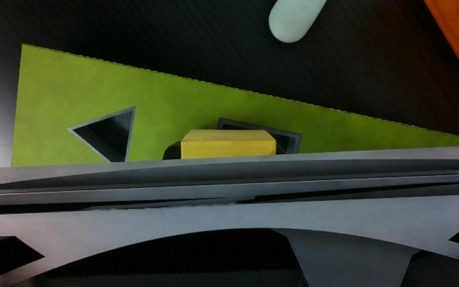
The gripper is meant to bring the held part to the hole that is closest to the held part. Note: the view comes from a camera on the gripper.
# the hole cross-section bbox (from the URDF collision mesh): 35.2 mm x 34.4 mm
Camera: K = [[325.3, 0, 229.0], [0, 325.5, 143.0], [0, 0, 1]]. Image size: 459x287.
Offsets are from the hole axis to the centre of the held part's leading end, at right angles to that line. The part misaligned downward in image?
No
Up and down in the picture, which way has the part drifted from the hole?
Up
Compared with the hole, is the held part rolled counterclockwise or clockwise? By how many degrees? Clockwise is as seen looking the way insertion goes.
11 degrees counterclockwise
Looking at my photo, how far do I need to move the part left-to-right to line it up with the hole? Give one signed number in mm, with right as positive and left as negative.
+11.0 mm
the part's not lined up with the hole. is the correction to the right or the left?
to the right
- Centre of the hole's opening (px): (252, 166)
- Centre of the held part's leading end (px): (228, 165)
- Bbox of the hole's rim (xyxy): [208, 123, 297, 207]
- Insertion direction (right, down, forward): [0.00, -0.17, 0.98]
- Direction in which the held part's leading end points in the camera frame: [-0.01, -0.16, 0.99]
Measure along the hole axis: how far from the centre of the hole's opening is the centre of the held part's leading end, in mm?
Hard to tell when looking along the axis: about 0 to 12 mm. A side view would help.
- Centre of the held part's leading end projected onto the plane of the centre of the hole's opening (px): (228, 163)
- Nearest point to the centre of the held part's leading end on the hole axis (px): (253, 168)
